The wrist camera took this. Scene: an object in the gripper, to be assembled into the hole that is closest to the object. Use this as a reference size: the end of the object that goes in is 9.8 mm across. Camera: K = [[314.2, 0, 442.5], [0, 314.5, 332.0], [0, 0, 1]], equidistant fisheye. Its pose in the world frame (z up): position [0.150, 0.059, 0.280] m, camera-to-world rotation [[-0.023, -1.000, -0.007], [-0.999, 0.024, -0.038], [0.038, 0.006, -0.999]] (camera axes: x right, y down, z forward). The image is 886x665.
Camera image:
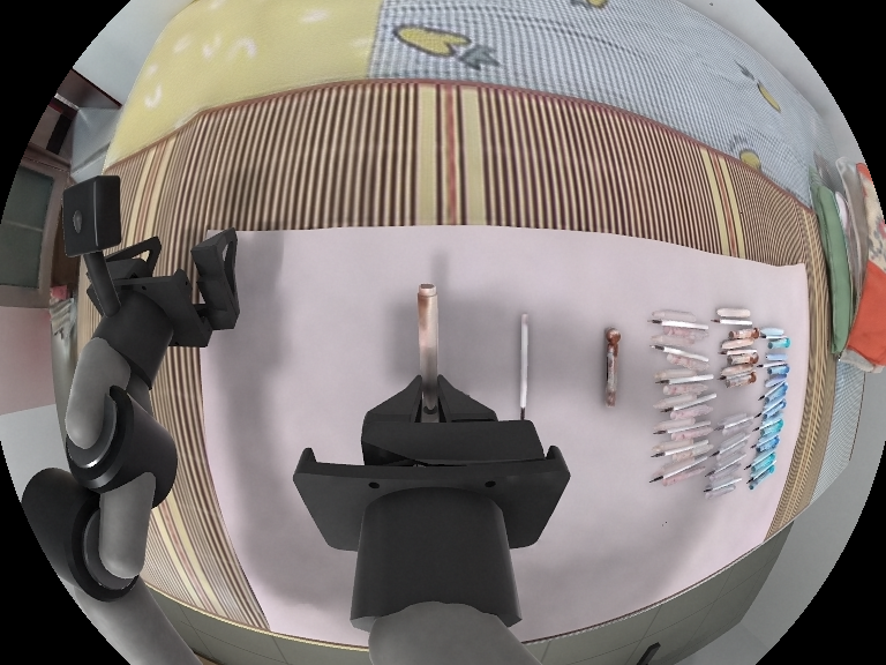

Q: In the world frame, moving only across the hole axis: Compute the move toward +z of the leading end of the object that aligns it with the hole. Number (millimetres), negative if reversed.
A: -2.5
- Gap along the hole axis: 3.5 mm
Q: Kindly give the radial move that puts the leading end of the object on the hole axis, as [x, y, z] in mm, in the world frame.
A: [1.2, 0.0, -2.5]
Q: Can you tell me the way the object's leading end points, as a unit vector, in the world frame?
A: [-0.89, 0.00, -0.46]
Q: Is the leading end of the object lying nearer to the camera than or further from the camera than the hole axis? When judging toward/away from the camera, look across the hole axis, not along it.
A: Nearer
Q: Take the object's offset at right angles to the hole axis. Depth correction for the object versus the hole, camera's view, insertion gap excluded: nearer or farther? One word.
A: farther
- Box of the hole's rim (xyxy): [422, 404, 438, 414]
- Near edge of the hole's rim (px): x=430, y=414
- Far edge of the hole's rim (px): x=430, y=404
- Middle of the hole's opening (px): x=430, y=409
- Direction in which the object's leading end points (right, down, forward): [0.00, 0.89, 0.46]
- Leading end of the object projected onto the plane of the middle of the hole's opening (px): x=430, y=412
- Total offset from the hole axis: 2.8 mm
